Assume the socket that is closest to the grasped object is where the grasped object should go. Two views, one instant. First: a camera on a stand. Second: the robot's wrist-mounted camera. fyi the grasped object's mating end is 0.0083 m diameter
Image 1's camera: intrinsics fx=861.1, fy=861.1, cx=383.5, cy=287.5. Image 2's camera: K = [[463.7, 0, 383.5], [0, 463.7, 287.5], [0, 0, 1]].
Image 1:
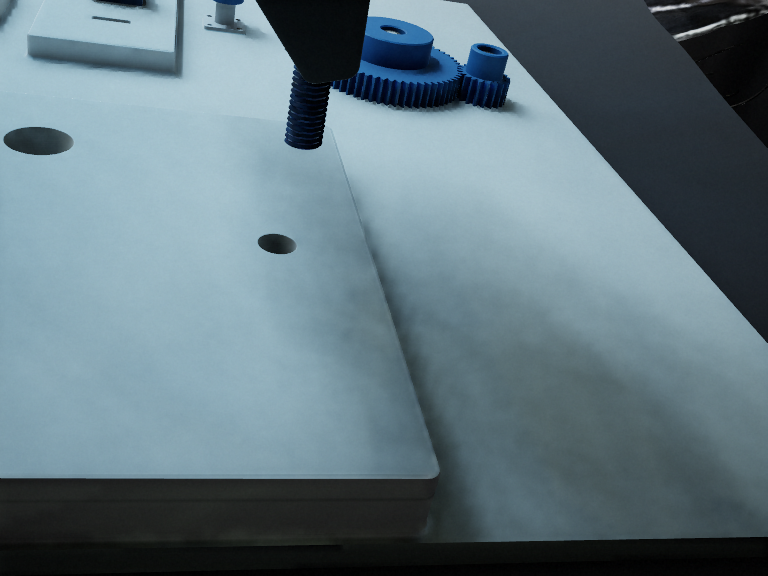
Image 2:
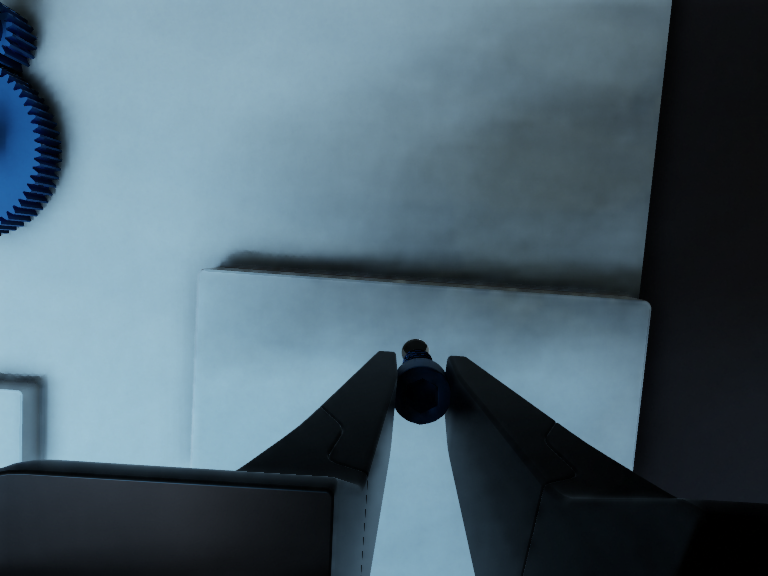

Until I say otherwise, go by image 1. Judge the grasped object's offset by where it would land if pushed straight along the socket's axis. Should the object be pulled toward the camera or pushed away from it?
pulled

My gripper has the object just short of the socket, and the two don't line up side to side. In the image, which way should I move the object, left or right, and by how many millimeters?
Left, 2 mm

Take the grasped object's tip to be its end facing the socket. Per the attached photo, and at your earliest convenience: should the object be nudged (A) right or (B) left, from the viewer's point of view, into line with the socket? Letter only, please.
B

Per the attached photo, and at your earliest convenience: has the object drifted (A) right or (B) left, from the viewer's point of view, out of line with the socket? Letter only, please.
A
